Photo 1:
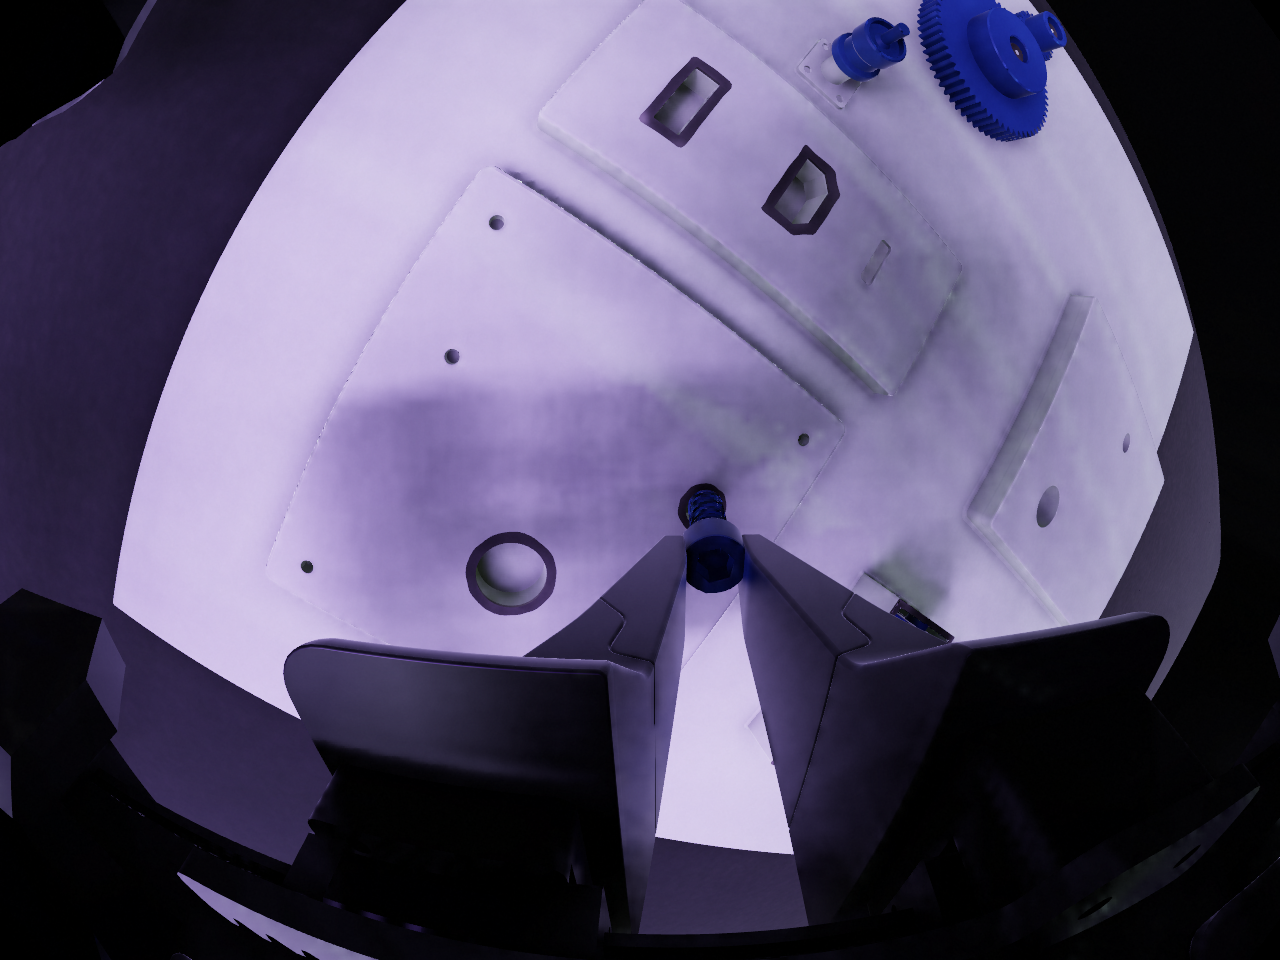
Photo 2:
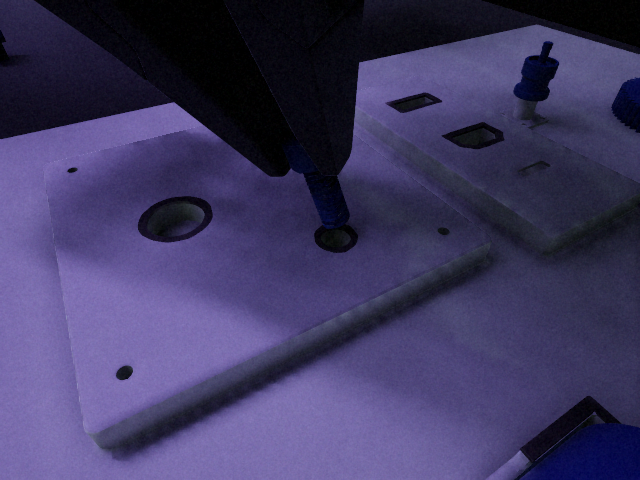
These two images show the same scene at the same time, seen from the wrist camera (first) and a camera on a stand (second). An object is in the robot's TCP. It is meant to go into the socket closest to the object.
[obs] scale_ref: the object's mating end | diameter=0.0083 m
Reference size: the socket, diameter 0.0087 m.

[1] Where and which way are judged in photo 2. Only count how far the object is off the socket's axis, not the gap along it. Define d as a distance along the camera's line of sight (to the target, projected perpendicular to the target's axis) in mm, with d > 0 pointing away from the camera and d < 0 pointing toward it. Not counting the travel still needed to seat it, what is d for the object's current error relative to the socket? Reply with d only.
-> 3
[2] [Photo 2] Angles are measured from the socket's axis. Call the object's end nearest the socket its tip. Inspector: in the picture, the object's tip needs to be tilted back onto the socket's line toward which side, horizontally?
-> Left
